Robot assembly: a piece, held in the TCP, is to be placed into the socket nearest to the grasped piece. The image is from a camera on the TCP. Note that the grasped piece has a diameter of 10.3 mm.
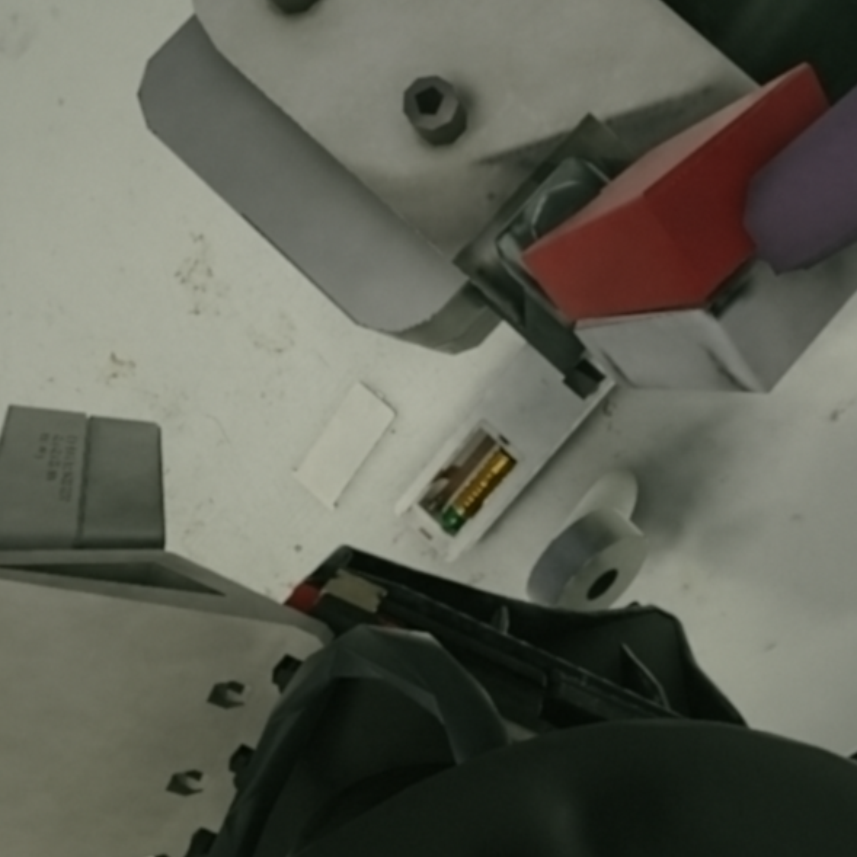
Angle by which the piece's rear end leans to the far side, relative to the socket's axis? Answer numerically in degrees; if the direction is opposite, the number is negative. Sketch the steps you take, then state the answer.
Leading end at (624, 608)
10 mm back along its center line: (644, 629)
If it were straight, that would be at (644, 629)
The difference has a component of 0.1 px to the far side
At about 0.85 px/mm, that's 0.1 / 0.85 = 0.1 mm
Its rear end leans asin(0.1 / 10) = 1° that way, so its leading end points to the near side
Answer: 1

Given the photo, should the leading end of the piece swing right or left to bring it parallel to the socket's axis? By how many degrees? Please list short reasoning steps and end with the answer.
Leading end at (624, 608)
10 mm back along its center line: (644, 629)
If it were straight, that would be at (644, 629)
The difference has a component of 0.4 px right
At about 3.03 px/mm, that's 0.4 / 3.03 = 0.1 mm
Its rear end leans asin(0.1 / 10) = 1° that way, so its leading end points left
Answer: 1 degree right

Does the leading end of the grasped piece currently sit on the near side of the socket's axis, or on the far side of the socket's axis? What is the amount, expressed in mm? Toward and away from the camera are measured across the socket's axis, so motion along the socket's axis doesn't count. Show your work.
Leading end at (624, 608), socket at (602, 584)
Gap along the axis ≈ 8.4 mm
Pushed straight in, it lands at (609, 590)
Its miss has a component of 9.4 px to the far side
Scale that way ≈ 1.04 px/mm
Offset = 9.4 / 1.04 = 9.0 mm
Answer: 9.0 mm to the far side

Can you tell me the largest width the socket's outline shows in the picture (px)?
42

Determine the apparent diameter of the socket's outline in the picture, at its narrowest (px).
15

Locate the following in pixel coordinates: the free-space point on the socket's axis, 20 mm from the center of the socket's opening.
(641, 628)

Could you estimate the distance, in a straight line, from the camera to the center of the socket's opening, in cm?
21.8 cm

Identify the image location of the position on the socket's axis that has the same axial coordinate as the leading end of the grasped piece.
(618, 602)
